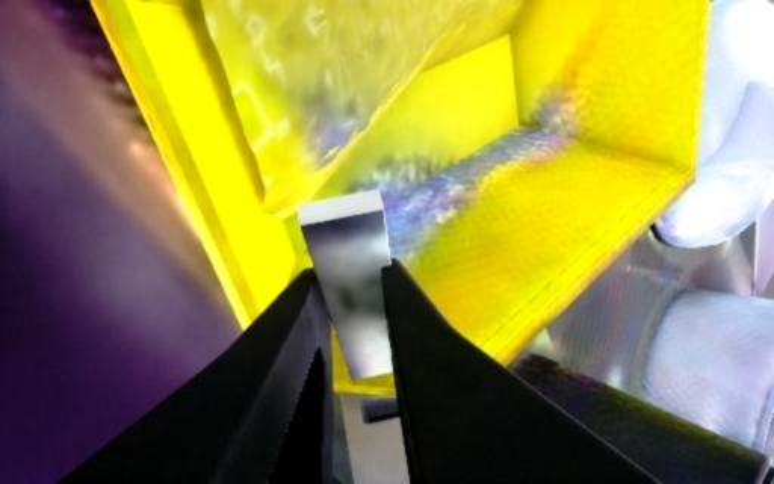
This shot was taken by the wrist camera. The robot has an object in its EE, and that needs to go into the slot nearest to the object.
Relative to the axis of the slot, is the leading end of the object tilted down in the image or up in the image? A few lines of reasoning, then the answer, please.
Leading end at [375, 366]
50 mm back along its center line: [345, 227]
If it were straight, that would be at [355, 281]
The difference has a component of 56.6 px up in the image
At about 5.76 px/mm, that's 56.6 / 5.76 = 9.8 mm
Its tail end leans asin(9.8 / 50) = 11° that way, so its leading end points down in the image
Answer: Down

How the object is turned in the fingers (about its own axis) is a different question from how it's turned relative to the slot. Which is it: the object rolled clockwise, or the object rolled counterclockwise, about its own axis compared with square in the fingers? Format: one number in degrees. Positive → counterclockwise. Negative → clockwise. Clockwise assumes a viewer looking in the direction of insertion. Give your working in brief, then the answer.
Across its leading end, its midline runs from [348, 372] to [402, 360]
Square in the fingers, that would run from [348, 369] to [402, 363]
So it's rolled about 6° counterclockwise
Answer: 6

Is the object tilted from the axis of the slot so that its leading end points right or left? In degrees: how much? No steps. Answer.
Right, 2°

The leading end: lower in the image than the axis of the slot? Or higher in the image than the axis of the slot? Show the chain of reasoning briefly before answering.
Leading end at [375, 366], slot at [387, 406]
Gap along the axis ≈ 30.5 mm
Pushed straight in, it lands at [382, 392]
Its miss has a component of 13.7 px up in the image
Scale that way ≈ 3.56 px/mm
Offset = 13.7 / 3.56 = 3.8 mm
Answer: Higher
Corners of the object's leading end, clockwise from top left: [347, 363], [400, 352], [404, 369], [350, 381]
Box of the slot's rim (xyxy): [359, 388, 416, 424]
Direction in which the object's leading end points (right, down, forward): [0.08, 0.64, 0.77]
